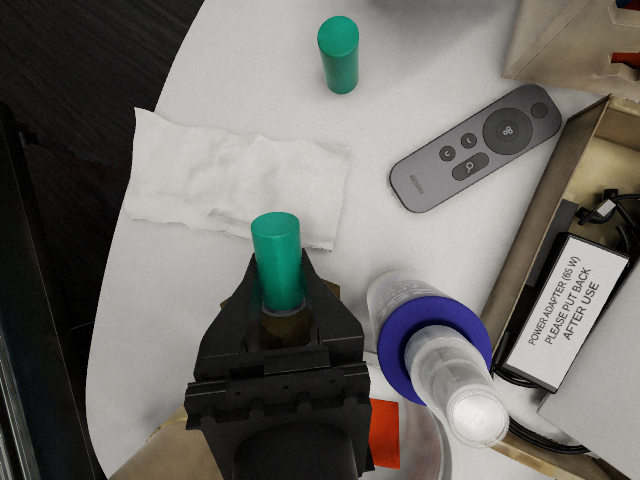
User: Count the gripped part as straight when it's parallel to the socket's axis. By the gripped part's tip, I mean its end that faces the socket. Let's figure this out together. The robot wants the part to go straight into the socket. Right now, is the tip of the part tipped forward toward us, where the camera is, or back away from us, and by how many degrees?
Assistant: Back away from us, 5 degrees.

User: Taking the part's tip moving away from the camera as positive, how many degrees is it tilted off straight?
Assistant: 5°
